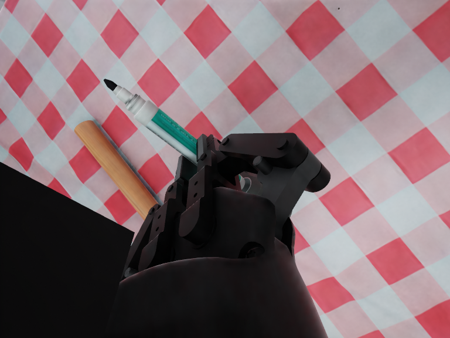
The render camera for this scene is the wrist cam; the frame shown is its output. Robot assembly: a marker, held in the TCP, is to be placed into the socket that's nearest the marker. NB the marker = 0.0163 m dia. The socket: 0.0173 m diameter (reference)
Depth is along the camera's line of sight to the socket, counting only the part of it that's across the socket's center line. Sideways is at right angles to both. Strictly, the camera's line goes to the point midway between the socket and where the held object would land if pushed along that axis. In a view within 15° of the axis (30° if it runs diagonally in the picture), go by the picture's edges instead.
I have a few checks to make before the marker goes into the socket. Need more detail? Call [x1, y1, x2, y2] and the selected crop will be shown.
[190, 120, 290, 220]
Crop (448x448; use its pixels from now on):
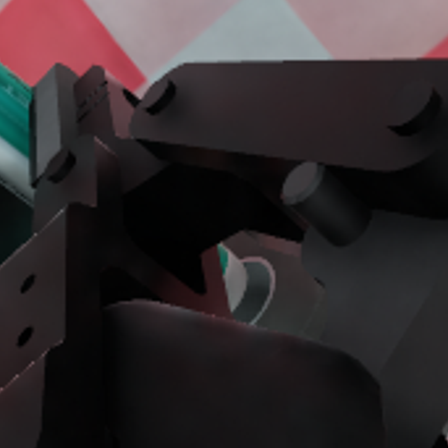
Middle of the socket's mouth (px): (235, 298)
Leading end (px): (220, 297)
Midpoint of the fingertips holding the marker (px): (48, 165)
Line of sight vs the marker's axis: 58.2°
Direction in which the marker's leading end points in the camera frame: [0.70, 0.56, 0.45]
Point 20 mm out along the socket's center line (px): (167, 242)
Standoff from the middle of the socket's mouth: 1.6 mm
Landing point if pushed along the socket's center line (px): (226, 301)
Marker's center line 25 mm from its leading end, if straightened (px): (133, 226)
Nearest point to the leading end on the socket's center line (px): (230, 294)
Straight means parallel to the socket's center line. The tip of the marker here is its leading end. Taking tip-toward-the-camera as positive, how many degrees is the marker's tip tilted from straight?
3.7 degrees
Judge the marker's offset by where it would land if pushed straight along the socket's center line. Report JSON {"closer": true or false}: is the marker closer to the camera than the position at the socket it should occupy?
{"closer": false}
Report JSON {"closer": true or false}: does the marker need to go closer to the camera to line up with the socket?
{"closer": true}
